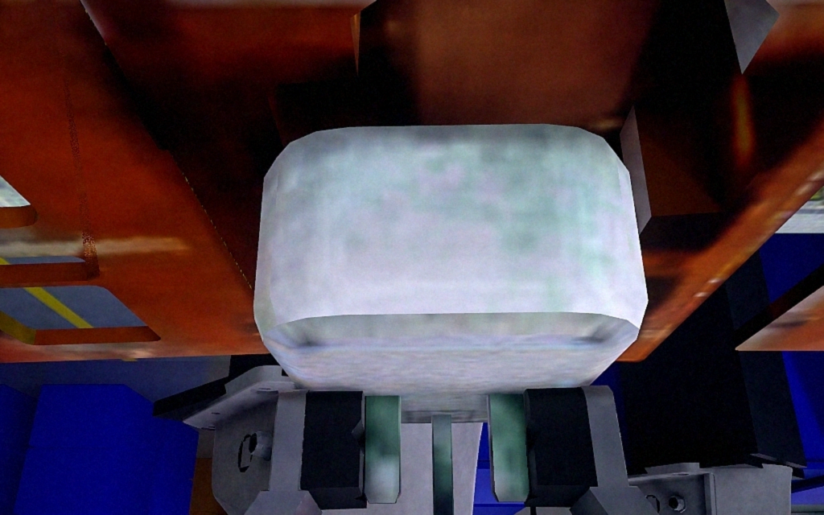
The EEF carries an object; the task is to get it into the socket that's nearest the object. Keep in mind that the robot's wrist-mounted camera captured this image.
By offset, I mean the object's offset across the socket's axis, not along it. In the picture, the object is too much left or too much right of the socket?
Too much left
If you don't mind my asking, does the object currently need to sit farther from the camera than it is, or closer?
closer
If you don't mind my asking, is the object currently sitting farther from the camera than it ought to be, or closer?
farther
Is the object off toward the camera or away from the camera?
away from the camera
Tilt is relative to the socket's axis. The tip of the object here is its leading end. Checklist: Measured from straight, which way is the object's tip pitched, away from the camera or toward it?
The tip is pitched 2° toward the camera.
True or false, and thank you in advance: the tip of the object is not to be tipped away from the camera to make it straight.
False
